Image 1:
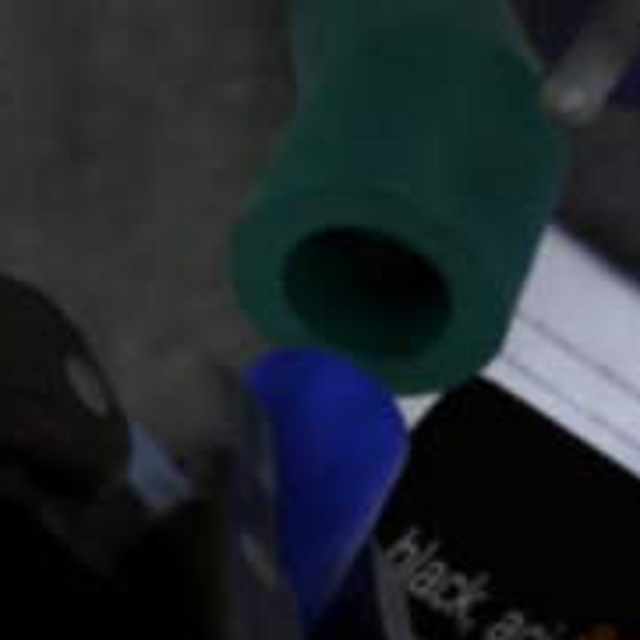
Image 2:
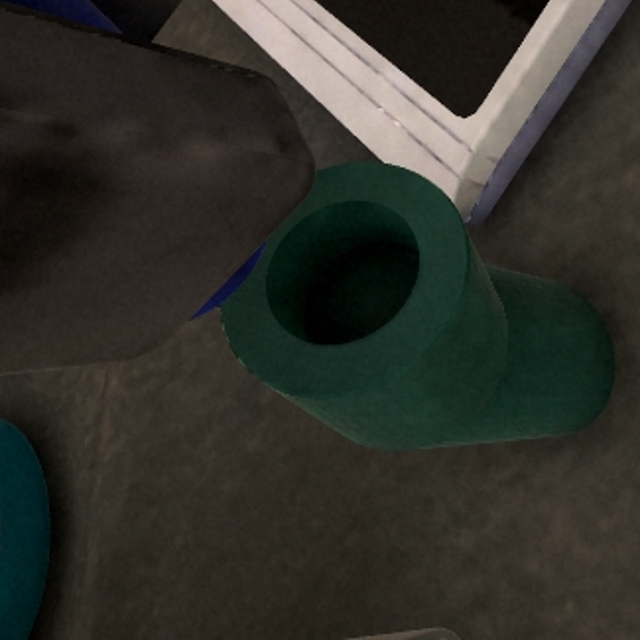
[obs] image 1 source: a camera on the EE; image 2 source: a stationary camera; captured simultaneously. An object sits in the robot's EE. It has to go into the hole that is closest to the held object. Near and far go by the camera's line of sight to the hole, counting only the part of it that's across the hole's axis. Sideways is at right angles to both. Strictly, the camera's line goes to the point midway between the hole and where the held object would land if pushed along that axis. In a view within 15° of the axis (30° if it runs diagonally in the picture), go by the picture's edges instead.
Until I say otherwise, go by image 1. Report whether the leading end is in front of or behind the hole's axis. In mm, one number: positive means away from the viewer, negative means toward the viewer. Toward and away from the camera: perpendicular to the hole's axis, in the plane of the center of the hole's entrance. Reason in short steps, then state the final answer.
Image 1: leading end at (321, 419), hole at (365, 295)
Image 2: leading end at (173, 229), hole at (342, 269)
Let g be the gap along the axis, d the offset away from image 1's camera, and s the offset to the right in image 1
s ≈ 0.8 mm
In image 1 it looks 12.0 mm out along the axis: 0.72 g + 0.69 d = 12.0
In image 2 it looks -8.4 mm across the axis (right is positive): 0.92 d - 0.38 s = -8.4
Solving: g = 25.1 mm, d = -8.8 mm
Final answer: -8.8
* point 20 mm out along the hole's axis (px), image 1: (306, 433)
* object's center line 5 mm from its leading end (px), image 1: (301, 454)
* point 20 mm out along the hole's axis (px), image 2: (266, 180)
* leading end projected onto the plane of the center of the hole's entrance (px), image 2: (295, 333)
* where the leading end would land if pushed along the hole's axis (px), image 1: (397, 241)
